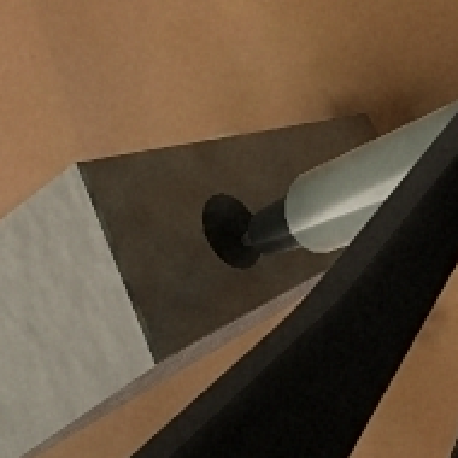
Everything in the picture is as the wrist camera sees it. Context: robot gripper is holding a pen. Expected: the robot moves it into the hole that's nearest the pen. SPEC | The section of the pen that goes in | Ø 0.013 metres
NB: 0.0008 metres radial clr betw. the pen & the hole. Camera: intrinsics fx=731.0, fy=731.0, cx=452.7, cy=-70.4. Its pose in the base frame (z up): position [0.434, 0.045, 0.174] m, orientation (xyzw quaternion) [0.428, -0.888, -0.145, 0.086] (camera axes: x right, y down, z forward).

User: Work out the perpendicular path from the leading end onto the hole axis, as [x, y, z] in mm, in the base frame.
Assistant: [2.3, 0.0, -1.6]
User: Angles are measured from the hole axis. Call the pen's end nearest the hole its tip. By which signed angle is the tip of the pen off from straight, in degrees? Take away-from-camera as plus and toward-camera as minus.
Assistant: +24.0°
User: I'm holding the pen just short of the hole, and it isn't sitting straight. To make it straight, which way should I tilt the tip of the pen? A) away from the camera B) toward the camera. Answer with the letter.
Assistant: B
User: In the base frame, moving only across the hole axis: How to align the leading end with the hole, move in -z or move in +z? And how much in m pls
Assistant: -z, 0.0016 m
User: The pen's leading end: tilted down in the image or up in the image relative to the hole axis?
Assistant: Up
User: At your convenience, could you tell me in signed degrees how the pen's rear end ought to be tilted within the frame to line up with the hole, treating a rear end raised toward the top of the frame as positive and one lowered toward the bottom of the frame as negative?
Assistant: +6.7°
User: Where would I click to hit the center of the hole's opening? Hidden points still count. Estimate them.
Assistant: (232, 230)
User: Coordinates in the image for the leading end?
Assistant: (245, 240)
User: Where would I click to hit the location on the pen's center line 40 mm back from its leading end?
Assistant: (379, 185)
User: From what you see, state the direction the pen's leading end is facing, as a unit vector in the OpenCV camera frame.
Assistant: [-0.68, 0.45, 0.58]
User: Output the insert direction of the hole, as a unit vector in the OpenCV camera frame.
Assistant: [-0.79, 0.59, 0.18]
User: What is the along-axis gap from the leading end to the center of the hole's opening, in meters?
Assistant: 0.0015 m
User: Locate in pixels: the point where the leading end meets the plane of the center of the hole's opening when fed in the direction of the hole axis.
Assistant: (239, 244)
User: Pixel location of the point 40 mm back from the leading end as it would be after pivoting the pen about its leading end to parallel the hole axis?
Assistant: (413, 122)
